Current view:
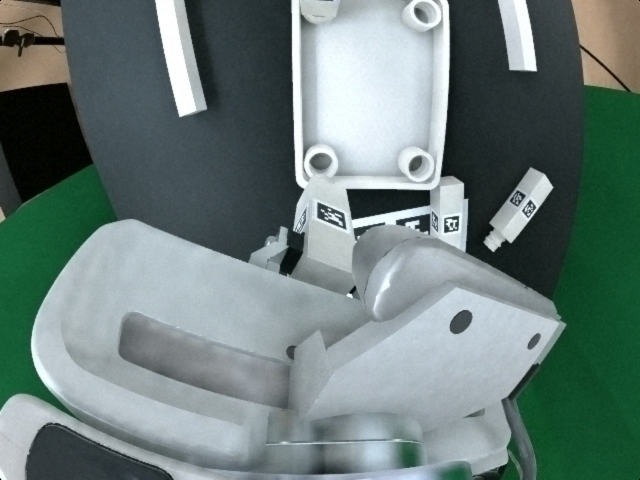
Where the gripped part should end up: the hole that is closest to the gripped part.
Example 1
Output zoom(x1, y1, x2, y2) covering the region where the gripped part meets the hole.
zoom(270, 120, 370, 220)
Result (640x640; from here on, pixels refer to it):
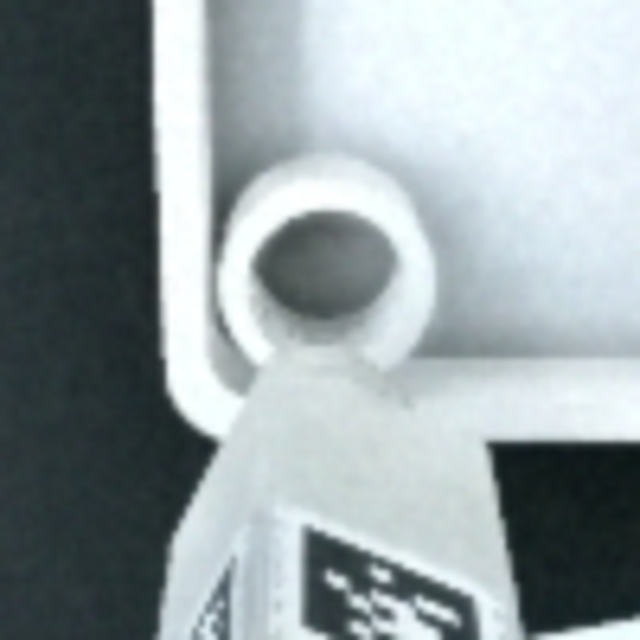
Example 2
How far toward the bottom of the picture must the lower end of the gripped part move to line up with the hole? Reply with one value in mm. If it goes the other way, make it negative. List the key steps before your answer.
Leading end at (326, 408), hole at (327, 288)
Gap along the axis ≈ 24.3 mm
Pushed straight in, it lands at (322, 361)
Its miss has a component of 73.3 px toward the bottom of the picture
Scale that way ≈ 6.36 px/mm
Offset = 73.3 / 6.36 = 11.5 mm
Answer: -11.5
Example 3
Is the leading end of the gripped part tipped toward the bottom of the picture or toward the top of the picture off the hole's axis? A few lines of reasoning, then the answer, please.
Leading end at (326, 408)
50 mm back along its center line: (328, 589)
If it were straight, that would be at (338, 538)
The difference has a component of 52.8 px toward the bottom of the picture
At about 8.13 px/mm, that's 52.8 / 8.13 = 6.5 mm
Its rear end leans asin(6.5 / 50) = 7° that way, so its leading end points toward the top of the picture
Answer: Up
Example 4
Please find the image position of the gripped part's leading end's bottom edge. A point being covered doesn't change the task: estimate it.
(326, 472)
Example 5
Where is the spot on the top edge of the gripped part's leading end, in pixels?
(327, 341)
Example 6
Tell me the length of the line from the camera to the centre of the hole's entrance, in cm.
26.7 cm
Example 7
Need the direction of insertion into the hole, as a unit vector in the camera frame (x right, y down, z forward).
[-0.02, -0.48, 0.88]
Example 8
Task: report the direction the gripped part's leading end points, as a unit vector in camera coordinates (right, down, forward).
[0.00, -0.59, 0.81]
